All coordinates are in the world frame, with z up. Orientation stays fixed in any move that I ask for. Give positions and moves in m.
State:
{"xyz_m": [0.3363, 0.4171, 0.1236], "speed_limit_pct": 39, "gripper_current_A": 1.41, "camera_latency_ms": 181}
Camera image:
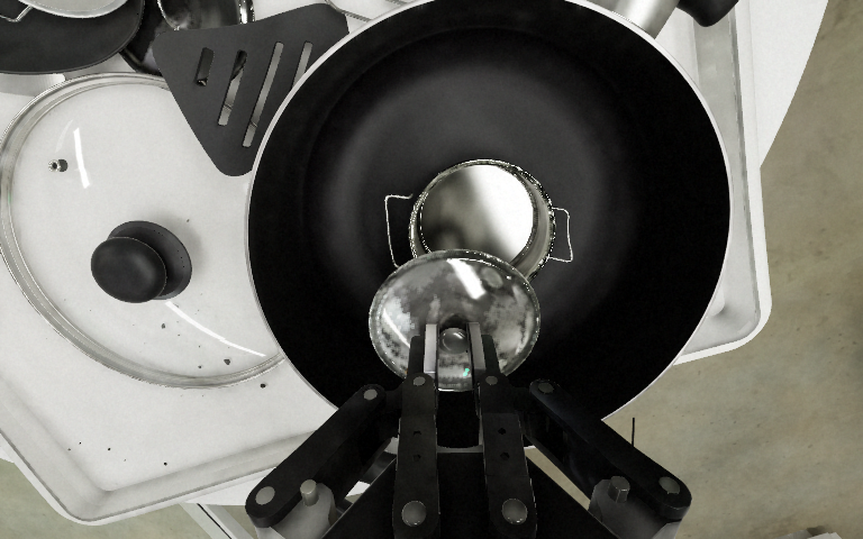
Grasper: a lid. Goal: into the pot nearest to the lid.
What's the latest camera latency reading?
181 ms

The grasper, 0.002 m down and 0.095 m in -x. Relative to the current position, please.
[-0.0950, 0.0000, -0.0020]
